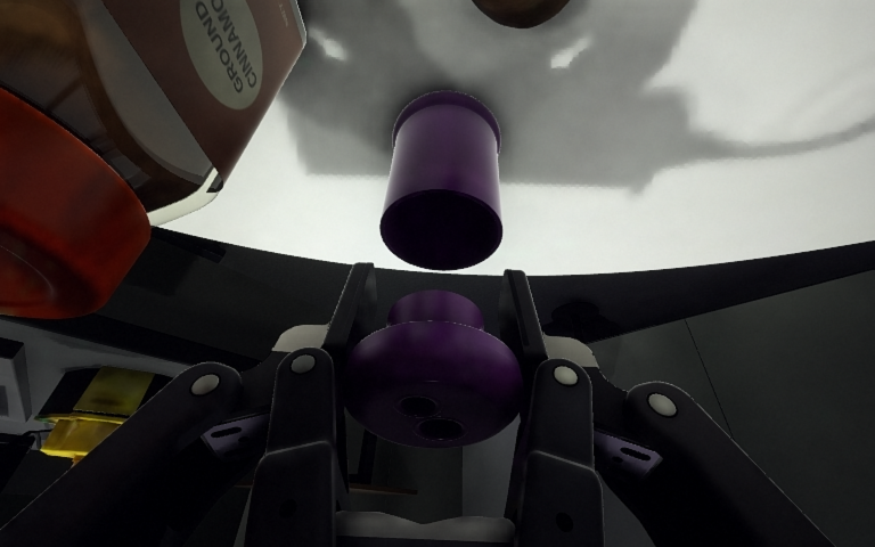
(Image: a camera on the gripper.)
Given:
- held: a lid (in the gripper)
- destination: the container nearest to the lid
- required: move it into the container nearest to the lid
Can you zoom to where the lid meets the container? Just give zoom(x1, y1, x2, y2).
zoom(240, 140, 600, 500)
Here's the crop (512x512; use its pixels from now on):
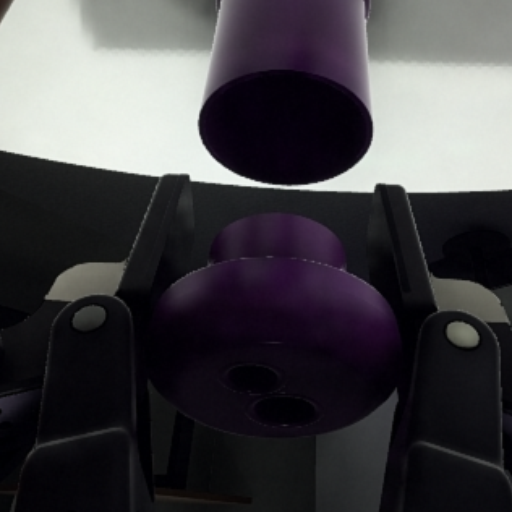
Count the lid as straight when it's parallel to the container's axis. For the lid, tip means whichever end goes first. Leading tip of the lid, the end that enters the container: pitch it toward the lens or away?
Toward the lens
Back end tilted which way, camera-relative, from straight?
Toward the camera.
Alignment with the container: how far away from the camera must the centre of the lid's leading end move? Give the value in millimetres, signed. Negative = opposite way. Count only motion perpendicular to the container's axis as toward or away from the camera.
-3.5
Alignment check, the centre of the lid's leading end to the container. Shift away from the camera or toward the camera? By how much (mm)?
toward, 3.5 mm
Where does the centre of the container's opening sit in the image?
[285, 136]
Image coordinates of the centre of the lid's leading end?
[277, 260]
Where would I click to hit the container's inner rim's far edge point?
[282, 182]
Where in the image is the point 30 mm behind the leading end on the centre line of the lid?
[271, 398]
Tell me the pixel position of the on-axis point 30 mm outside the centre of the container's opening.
[278, 244]
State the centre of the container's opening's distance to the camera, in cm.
12.2 cm
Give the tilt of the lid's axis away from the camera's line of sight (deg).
51°
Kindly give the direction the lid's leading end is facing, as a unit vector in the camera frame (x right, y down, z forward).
[0.03, -0.68, 0.74]
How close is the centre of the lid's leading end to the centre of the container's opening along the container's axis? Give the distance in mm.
32.0 mm
